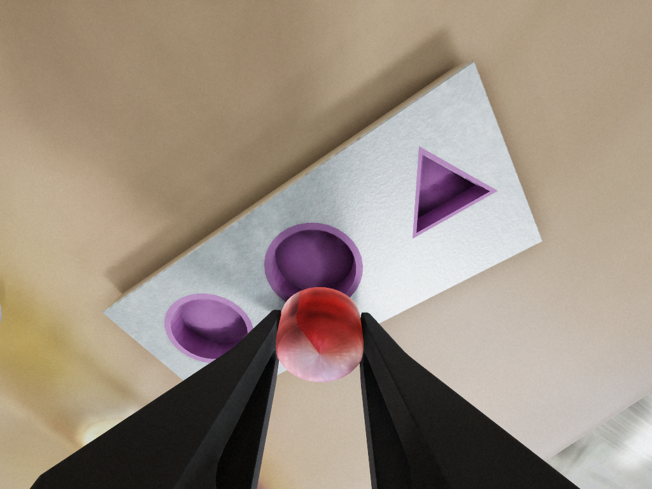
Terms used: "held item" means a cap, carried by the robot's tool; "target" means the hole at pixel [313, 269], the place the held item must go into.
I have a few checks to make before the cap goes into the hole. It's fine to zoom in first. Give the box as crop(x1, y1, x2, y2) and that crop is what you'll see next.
crop(210, 170, 450, 410)
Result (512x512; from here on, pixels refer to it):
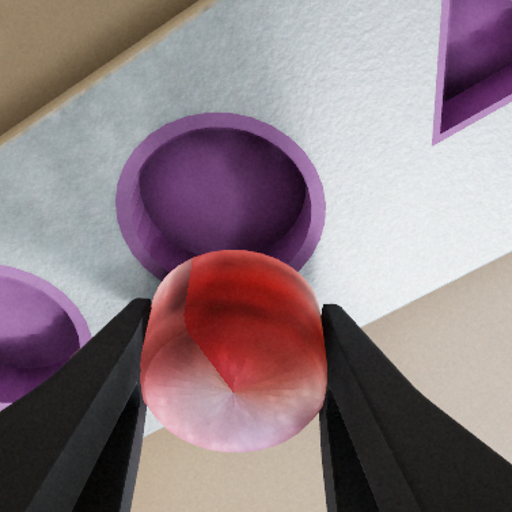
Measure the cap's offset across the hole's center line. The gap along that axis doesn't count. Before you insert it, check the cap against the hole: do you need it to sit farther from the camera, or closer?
Closer
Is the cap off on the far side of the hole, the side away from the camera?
Yes
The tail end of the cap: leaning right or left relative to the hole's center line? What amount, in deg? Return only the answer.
0°
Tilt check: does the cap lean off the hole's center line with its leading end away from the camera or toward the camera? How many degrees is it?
Toward, 3°
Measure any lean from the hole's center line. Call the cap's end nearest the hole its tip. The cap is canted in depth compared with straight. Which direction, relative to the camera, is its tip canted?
Toward the camera
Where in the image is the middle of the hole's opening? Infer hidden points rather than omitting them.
[221, 212]
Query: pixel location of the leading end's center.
[236, 320]
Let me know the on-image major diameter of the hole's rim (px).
181 px
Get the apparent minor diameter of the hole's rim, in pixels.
160 px
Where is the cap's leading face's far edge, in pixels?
[233, 382]
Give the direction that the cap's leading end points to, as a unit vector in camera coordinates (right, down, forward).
[0.00, -0.46, 0.89]
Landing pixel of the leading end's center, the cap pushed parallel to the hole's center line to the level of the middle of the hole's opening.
[236, 304]
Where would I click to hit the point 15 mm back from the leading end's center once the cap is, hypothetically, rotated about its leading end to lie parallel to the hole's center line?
[235, 378]
